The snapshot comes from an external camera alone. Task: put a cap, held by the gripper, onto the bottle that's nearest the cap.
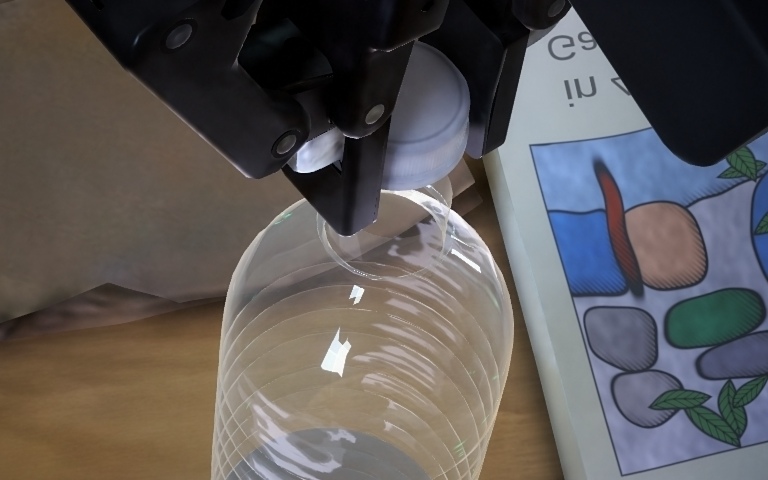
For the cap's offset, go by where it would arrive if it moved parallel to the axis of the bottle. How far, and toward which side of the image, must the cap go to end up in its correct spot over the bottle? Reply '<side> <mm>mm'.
right 1.8mm

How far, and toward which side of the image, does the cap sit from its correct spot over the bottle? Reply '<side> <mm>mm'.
left 1.8mm

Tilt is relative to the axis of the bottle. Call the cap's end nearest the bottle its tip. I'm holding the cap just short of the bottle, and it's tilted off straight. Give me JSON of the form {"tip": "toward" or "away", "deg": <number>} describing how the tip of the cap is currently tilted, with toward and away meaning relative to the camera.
{"tip": "away", "deg": 4}

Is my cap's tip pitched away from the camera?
Yes.

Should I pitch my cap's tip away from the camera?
No.

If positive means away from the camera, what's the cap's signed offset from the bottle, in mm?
+2.8 mm

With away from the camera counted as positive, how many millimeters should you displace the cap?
-2.8 mm

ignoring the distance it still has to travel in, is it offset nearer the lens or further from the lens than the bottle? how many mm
further from the lens, 2.8 mm
